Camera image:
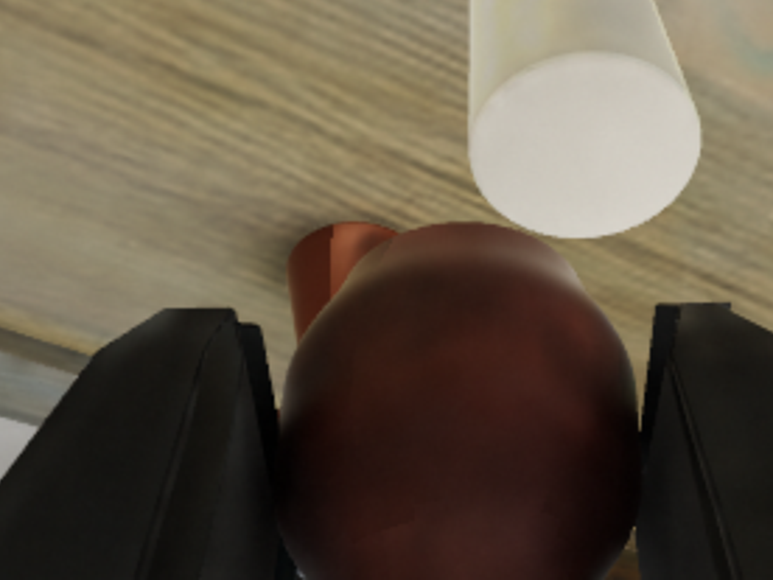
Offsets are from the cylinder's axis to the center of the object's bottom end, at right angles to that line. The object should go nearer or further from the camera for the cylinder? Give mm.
Nearer, 1.1 mm.
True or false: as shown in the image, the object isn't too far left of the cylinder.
False
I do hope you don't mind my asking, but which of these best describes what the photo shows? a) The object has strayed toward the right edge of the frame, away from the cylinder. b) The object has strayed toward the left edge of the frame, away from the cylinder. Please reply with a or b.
b
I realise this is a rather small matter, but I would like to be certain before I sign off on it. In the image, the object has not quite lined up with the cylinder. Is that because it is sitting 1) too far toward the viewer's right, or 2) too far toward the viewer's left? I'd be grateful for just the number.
2
